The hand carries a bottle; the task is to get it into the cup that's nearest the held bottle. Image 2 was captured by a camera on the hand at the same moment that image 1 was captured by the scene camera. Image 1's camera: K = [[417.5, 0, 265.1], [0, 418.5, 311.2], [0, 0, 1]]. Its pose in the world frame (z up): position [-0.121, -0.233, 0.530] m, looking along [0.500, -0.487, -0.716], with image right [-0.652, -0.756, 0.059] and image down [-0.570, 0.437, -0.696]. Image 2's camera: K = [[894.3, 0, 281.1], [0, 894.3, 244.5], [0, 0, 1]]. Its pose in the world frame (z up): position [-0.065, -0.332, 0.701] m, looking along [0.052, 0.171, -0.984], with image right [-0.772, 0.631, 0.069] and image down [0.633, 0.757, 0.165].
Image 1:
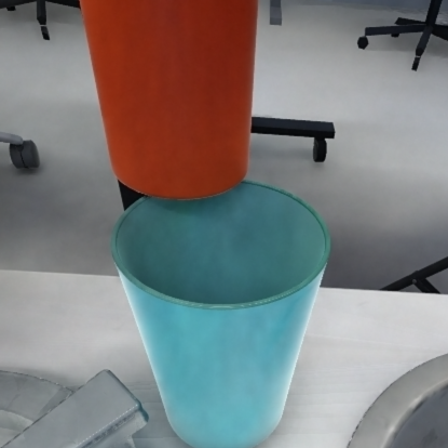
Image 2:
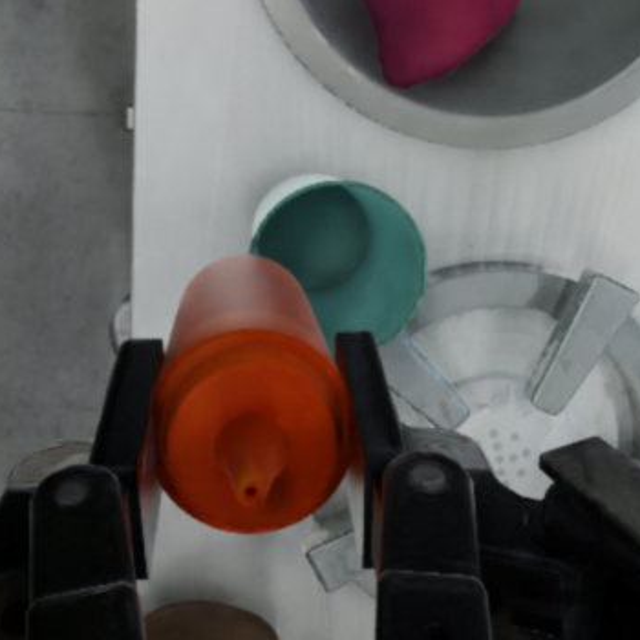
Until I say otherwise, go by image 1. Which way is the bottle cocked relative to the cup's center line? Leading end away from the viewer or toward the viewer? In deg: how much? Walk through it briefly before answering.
If it were straight, the bottle would be seen about 63° from end-on
It's seen about 64° from end-on
Its back end leans 64 - 63 = 1° away from the viewer, so its leading end points toward the viewer
So: 1 degree toward
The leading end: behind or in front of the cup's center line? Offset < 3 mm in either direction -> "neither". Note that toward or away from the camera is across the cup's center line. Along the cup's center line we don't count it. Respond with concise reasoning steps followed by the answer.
Image 1: leading end at [182, 167], cup at [223, 231]
Image 2: leading end at [244, 318], cup at [337, 271]
Let g be the gap along the axis, d the offset away from image 1's camera, and s the offset to the right in image 1
s ≈ -8.7 mm
In image 1 it looks 15.9 mm out along the axis: 0.82 g + 0.57 d + 0.03 s = 15.9
In image 2 it looks -26.6 mm across the axis (right is positive): -0.89 d + 0.46 s = -26.6
Solving: g = 2.1 mm, d = 25.4 mm
So: behind
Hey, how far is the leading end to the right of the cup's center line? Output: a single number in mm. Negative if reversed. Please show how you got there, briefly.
Leading end at [182, 167], cup at [223, 231]
Gap along the axis ≈ 1.9 mm
Pushed straight in, it lands at [182, 174]
Its miss has a component of 37.0 px to the left
Scale that way ≈ 4.24 px/mm
Offset = 37.0 / 4.24 = 8.7 mm
So: -8.7
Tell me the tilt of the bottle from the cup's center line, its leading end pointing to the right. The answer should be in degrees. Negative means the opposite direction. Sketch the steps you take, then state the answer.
Leading end at [182, 167]
30 mm back along its center line: [173, 27]
If it were straight, that would be at [169, 27]
The difference has a component of 3.5 px to the right
At about 5.02 px/mm, that's 3.5 / 5.02 = 0.7 mm
Its back end leans asin(0.7 / 30) = 1° that way, so its leading end points to the left
So: -1
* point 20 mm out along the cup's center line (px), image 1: [221, 140]
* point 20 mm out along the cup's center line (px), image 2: [349, 288]
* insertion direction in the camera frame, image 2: [-0.07, -0.16, 0.98]
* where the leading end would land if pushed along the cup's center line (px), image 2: [243, 316]
